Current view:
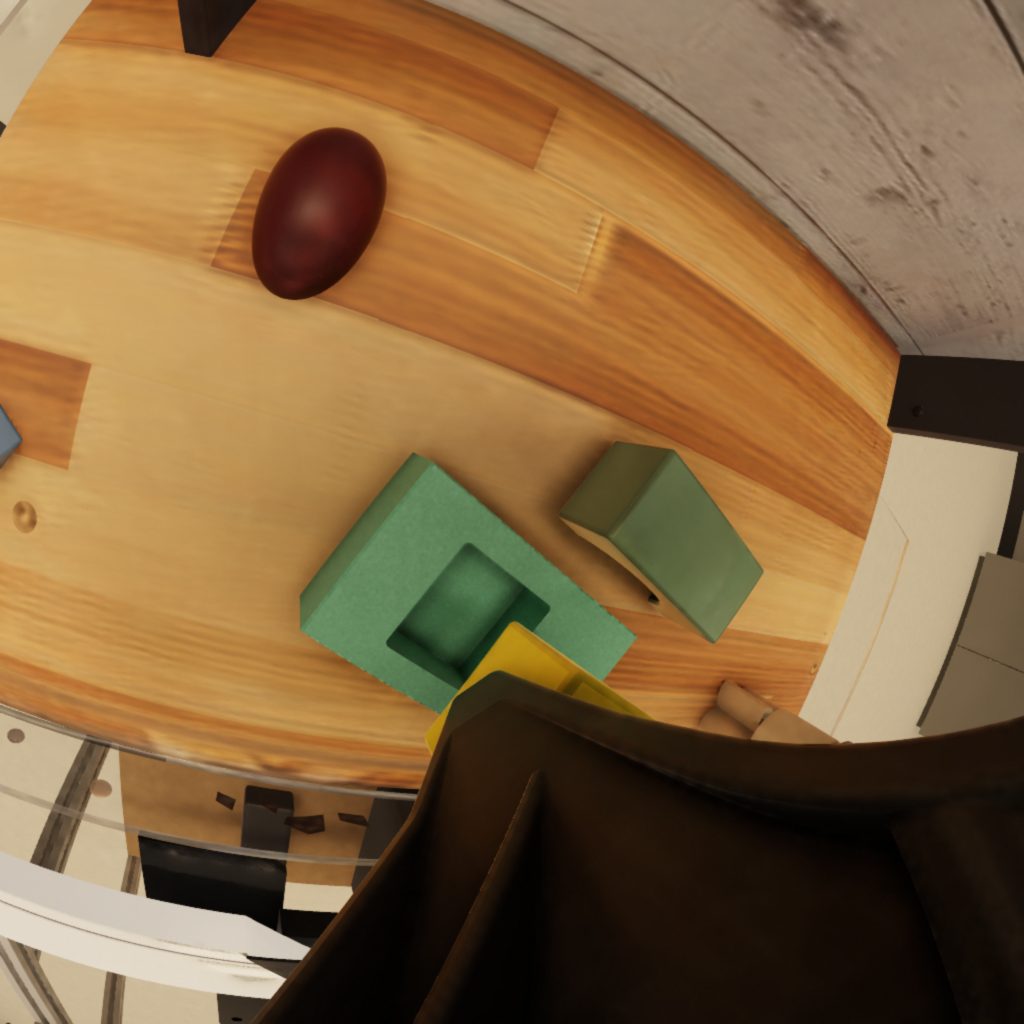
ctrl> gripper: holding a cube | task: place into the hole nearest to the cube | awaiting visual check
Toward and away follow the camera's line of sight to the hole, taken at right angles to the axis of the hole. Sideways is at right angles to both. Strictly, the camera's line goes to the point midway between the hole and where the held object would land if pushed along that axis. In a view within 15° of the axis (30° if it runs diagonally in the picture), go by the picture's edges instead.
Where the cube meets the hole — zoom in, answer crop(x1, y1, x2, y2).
crop(320, 460, 720, 860)
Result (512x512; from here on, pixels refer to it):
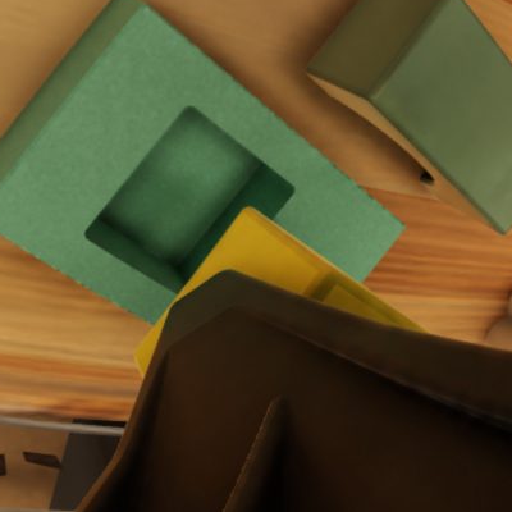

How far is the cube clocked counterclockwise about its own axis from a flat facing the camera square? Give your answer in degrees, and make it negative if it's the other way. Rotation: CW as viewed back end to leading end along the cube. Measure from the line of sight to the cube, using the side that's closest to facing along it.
15

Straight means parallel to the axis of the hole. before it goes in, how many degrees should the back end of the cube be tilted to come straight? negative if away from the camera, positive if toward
-7°

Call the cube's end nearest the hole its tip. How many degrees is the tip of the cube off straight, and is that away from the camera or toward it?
7°, away from the camera

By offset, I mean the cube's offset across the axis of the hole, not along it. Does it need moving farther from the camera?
No.

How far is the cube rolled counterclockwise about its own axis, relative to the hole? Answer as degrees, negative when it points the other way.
1
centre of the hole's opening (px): [194, 212]
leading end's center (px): [253, 321]
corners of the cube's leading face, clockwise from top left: [244, 200], [366, 286], [262, 421], [128, 353]
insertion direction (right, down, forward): [-0.38, -0.20, 0.90]
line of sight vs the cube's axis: 33 deg
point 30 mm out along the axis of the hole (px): [254, 288]
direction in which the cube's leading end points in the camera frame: [-0.34, -0.07, 0.94]

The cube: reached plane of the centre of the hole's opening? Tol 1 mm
no
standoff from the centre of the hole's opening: 29 mm
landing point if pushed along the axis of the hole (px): [196, 243]
